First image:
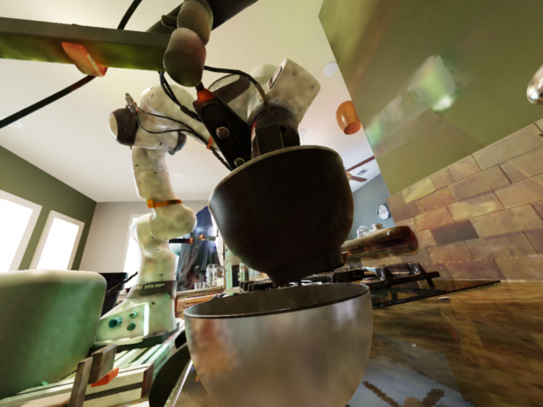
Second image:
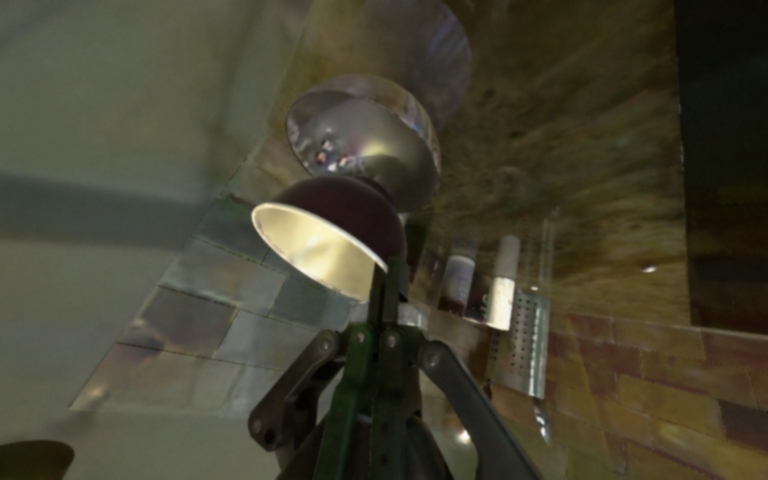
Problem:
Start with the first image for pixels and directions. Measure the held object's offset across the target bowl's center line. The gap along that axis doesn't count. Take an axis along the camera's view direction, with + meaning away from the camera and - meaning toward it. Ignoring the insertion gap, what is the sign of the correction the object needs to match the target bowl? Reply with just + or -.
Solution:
+

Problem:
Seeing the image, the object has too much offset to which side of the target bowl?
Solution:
The right

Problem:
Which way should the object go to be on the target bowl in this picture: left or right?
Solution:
left

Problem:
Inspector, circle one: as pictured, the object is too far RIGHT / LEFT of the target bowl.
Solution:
Right

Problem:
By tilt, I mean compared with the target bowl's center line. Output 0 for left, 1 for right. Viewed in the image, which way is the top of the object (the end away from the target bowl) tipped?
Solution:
0

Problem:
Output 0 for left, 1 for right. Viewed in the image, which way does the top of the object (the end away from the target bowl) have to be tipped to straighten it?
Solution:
1

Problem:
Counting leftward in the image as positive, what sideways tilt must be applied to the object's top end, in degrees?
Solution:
-11.6°
